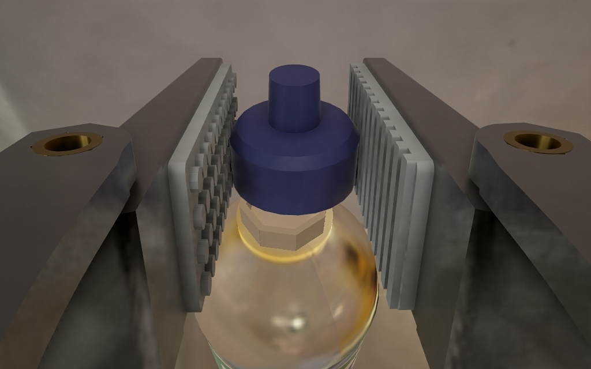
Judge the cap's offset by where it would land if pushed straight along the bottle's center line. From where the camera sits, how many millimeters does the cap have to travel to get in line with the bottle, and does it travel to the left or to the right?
1.9 mm, to the left

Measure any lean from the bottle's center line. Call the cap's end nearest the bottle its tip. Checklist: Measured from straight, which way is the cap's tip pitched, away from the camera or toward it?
The tip is pitched 16.1° toward the camera.

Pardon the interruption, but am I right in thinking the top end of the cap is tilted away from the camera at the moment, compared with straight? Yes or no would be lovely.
Yes
